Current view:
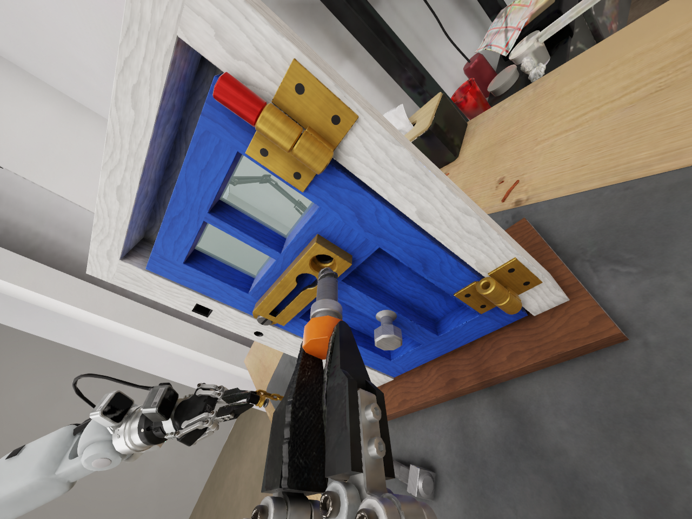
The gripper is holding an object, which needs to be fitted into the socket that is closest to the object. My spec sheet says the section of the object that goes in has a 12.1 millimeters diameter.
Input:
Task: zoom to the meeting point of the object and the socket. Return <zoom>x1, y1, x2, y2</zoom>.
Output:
<zoom>270, 220, 380, 330</zoom>
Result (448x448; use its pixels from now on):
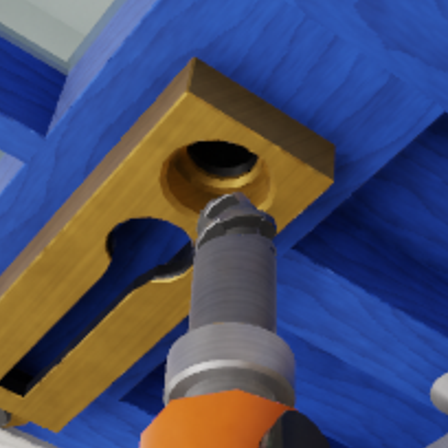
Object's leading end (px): (238, 195)
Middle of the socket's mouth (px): (218, 183)
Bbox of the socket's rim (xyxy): [166, 142, 270, 220]
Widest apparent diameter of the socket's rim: 105 px
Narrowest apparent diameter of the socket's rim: 77 px
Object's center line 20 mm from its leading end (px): (234, 295)
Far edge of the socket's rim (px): (212, 220)
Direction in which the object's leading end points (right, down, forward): [-0.02, -0.68, 0.74]
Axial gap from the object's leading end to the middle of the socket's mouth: 12.2 mm
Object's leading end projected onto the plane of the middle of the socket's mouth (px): (245, 144)

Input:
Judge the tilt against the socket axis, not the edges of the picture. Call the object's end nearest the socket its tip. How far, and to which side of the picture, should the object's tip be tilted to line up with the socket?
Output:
4° to the right

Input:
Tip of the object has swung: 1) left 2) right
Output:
1

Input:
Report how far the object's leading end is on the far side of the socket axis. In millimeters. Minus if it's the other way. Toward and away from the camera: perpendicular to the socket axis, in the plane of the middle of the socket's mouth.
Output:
-9.4

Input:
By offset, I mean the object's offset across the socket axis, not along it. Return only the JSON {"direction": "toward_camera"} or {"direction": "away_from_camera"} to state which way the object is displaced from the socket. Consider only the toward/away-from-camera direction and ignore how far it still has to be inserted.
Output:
{"direction": "toward_camera"}
